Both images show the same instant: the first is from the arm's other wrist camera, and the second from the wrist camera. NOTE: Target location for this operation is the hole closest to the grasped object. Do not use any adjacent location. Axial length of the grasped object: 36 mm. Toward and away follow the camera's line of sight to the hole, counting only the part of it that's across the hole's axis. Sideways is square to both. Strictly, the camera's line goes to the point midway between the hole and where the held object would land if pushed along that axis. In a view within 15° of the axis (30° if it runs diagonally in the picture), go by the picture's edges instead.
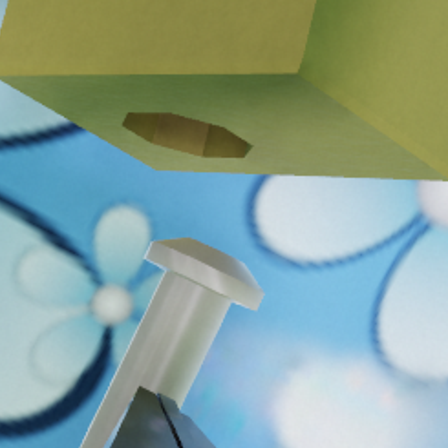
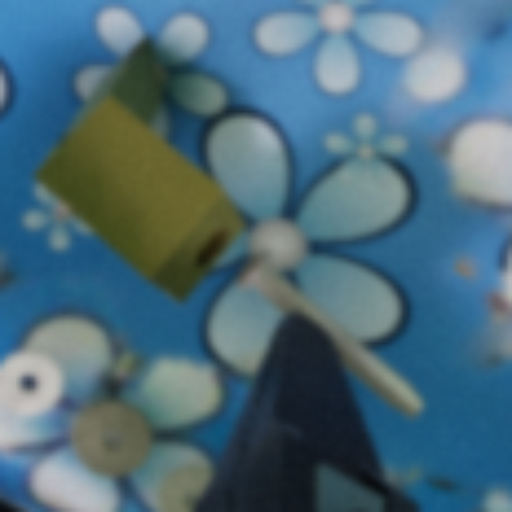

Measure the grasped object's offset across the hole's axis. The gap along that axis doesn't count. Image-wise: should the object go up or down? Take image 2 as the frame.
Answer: Down

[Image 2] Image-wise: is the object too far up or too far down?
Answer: Too far up

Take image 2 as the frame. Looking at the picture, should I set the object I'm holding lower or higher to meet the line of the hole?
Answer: lower

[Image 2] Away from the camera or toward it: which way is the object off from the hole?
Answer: toward

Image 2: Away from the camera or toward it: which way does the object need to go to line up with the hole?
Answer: away

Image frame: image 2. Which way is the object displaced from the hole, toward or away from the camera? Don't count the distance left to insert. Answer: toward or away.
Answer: toward

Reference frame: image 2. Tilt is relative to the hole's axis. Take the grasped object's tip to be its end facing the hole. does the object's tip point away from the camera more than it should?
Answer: no

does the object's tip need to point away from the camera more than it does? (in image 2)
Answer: yes

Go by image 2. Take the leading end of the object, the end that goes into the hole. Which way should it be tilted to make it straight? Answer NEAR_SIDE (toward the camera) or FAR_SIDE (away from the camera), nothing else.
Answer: FAR_SIDE
